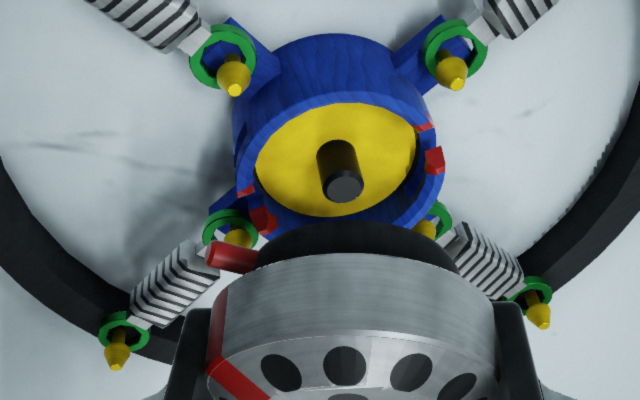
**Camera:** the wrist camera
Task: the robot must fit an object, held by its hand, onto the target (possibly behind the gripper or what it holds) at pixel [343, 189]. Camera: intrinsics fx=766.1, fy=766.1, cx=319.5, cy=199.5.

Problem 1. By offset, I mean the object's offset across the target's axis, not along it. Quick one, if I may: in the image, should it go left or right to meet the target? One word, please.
right
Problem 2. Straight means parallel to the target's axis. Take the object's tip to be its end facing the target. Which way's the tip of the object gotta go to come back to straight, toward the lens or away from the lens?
Away
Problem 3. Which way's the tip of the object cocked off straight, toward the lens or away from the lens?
Toward
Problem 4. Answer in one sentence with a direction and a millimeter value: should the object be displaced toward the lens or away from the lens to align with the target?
It should be displaced 9 mm away from the lens.
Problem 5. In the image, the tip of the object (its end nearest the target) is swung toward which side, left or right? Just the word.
right
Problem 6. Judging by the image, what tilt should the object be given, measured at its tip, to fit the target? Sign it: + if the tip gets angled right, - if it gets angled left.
-11°
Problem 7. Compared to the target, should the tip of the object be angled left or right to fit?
Left.
